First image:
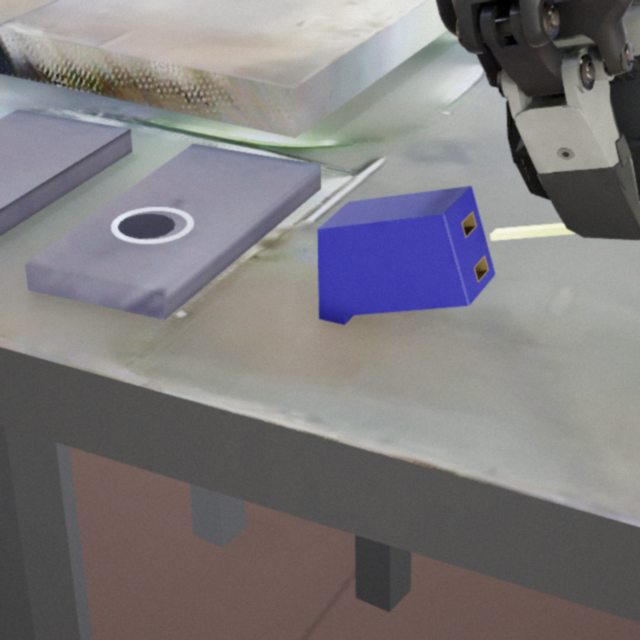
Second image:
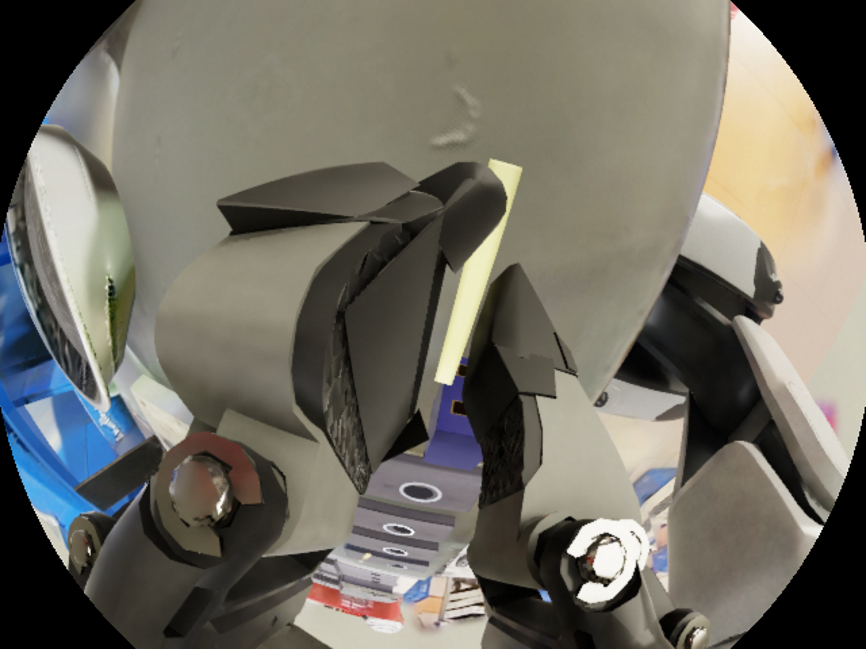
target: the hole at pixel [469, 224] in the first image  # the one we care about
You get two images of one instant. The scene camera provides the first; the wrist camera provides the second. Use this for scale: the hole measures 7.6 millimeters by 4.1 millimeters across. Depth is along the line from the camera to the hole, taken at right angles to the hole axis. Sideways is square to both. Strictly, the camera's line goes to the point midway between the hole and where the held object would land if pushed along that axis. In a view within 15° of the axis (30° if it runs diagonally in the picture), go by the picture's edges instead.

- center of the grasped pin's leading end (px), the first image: (493, 234)
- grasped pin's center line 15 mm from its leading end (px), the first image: (543, 230)
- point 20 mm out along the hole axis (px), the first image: (535, 216)
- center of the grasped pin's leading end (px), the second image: (443, 380)
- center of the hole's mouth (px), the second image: (465, 409)
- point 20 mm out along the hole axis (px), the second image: (482, 377)
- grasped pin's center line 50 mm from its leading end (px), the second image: (484, 244)
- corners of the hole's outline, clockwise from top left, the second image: (454, 400), (477, 405), (476, 417), (452, 412)
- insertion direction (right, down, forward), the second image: [-0.13, 0.63, 0.76]
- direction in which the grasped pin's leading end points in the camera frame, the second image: [-0.13, 0.65, 0.75]
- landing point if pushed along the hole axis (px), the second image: (442, 384)
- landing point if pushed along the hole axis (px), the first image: (486, 235)

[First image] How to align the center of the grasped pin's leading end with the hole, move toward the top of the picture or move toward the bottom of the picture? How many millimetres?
up, 3.6 mm

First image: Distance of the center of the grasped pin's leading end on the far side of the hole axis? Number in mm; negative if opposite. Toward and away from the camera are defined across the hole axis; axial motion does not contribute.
+10.3
